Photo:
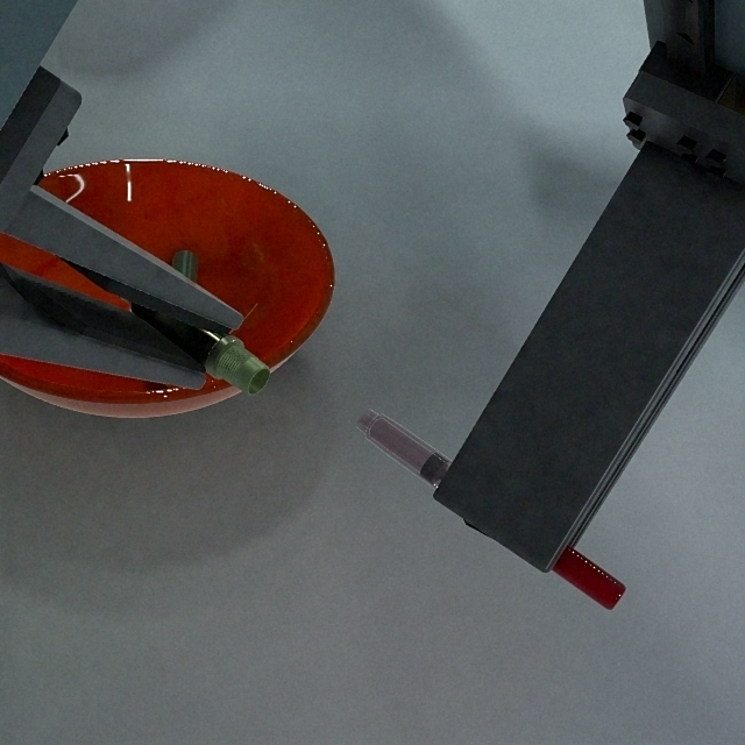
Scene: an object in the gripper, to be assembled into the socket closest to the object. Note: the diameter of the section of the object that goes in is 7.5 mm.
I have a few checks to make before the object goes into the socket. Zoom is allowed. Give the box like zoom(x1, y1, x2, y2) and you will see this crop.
zoom(180, 230, 490, 540)
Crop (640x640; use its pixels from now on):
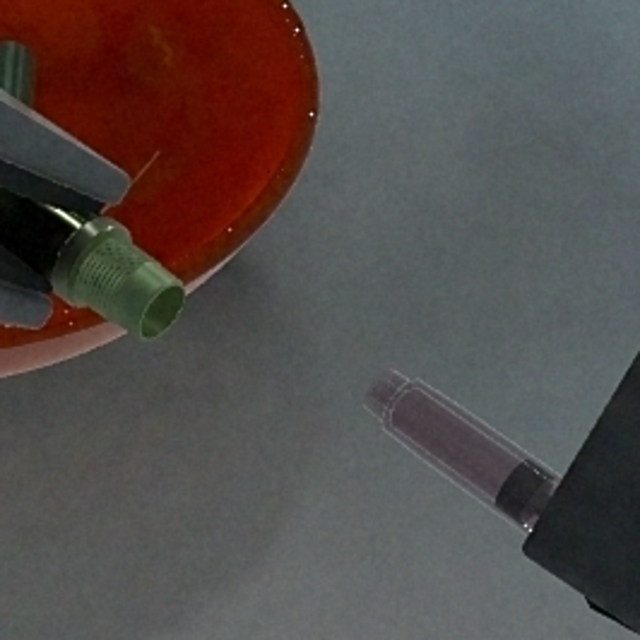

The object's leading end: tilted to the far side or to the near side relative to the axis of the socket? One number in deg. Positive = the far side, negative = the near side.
-1.2

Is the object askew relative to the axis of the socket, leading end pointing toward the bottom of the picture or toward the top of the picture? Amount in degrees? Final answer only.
0.6 degrees up

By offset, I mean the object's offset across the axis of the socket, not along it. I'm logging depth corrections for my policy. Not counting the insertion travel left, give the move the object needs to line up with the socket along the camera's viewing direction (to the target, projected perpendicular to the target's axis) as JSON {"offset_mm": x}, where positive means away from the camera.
{"offset_mm": -6.3}
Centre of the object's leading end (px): (378, 388)
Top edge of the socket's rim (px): (180, 286)
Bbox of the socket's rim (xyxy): [140, 285, 183, 338]
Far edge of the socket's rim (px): (174, 319)
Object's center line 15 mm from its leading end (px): (480, 460)
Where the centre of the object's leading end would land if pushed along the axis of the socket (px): (217, 277)
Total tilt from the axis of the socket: 1.4 degrees
